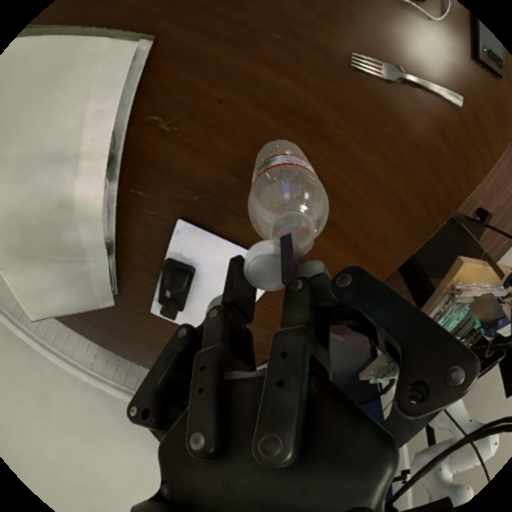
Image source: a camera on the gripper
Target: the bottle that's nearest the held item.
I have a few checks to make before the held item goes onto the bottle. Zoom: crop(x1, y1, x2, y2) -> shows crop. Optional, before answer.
crop(160, 170, 330, 340)
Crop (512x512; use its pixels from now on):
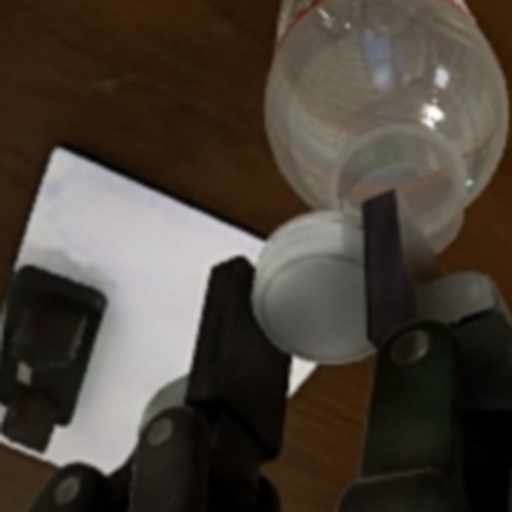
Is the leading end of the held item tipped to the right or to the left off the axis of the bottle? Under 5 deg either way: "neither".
neither
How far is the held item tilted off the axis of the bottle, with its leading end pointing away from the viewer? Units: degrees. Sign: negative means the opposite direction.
6
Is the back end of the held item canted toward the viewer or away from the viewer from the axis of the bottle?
Toward
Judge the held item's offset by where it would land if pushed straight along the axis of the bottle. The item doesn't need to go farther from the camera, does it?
No, it doesn't.
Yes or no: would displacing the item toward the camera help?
Yes
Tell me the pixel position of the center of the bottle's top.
[403, 216]
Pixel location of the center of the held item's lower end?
[330, 275]
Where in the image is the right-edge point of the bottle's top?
[464, 212]
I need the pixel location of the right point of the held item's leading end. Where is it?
[403, 272]
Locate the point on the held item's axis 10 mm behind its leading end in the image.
[326, 305]
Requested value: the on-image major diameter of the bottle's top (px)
124 px
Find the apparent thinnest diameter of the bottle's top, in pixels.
102 px
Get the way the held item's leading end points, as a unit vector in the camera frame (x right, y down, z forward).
[0.12, -0.53, 0.84]
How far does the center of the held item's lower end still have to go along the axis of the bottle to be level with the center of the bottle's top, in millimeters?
8.0 mm
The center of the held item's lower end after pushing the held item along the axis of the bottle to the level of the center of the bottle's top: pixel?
[330, 250]
